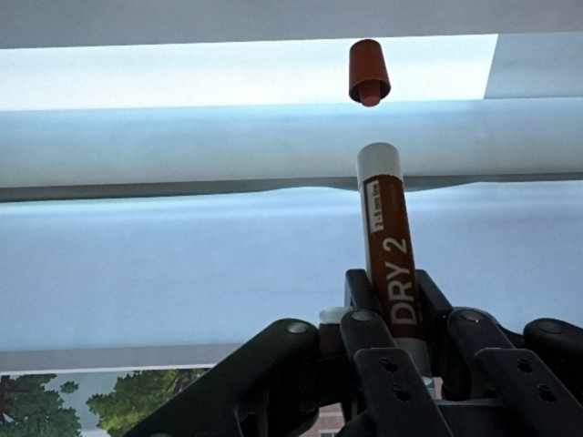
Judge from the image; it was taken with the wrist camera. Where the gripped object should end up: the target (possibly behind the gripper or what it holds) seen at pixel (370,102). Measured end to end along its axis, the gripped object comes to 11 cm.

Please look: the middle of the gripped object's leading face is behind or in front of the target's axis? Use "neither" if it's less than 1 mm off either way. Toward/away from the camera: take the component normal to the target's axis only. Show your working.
Leading end at (377, 156), target at (370, 102)
Gap along the axis ≈ 28.8 mm
Pushed straight on, it lands at (370, 97)
Its miss has a component of 4.6 px toward the viewer
Scale that way ≈ 1.29 px/mm
Offset = 4.6 / 1.29 = 3.6 mm
=> in front
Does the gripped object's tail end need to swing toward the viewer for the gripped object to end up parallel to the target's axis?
no
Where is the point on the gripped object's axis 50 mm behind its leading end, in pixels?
(390, 262)
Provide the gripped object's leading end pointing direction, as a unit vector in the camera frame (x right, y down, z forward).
[0.01, -0.83, 0.55]
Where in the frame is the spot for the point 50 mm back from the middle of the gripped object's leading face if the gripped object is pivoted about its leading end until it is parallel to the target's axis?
(390, 274)
